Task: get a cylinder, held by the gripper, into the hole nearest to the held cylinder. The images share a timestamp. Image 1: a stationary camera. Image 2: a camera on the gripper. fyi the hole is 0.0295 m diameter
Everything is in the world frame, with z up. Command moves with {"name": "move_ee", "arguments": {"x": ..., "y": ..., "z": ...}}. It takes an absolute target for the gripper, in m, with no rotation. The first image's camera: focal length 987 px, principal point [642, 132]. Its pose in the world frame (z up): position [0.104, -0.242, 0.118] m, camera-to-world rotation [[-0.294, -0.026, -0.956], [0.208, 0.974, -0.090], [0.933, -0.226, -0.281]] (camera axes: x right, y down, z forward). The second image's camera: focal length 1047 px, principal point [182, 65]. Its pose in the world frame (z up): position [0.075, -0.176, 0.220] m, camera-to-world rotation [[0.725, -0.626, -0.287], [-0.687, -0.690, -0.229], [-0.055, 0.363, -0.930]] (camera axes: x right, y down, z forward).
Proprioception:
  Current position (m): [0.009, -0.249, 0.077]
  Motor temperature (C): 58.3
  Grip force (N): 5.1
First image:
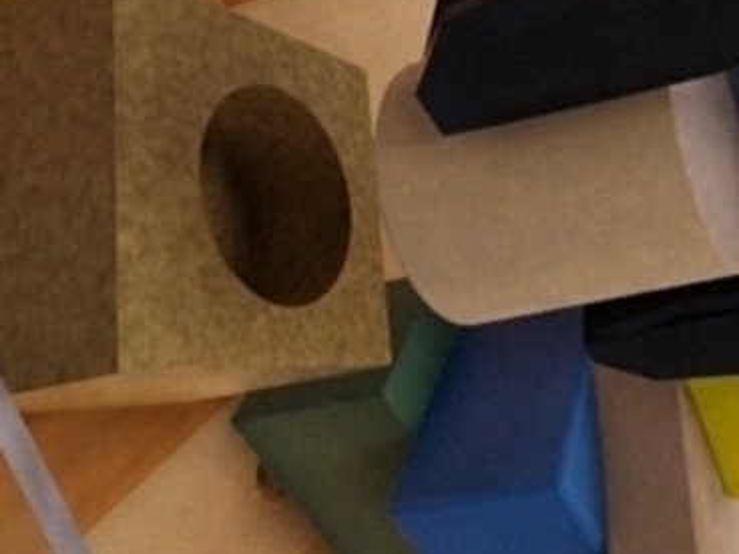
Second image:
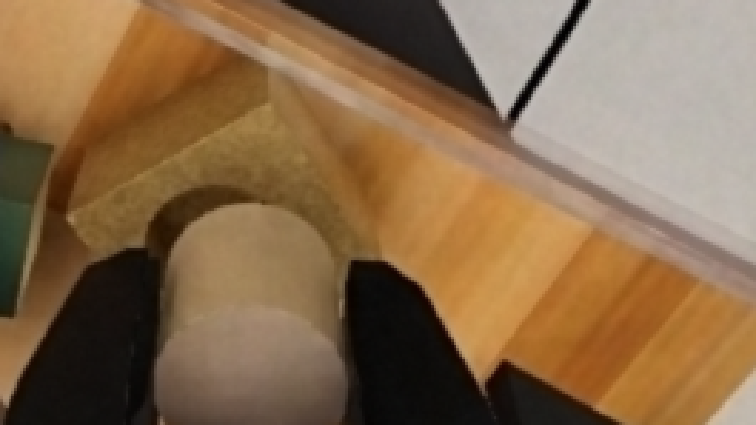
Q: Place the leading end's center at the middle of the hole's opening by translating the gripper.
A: {"name": "move_ee", "arguments": {"x": -0.005, "y": -0.255, "z": 0.046}}
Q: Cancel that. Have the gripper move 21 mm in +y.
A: {"name": "move_ee", "arguments": {"x": 0.009, "y": -0.228, "z": 0.077}}
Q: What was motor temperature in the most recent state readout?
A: 58.3 C
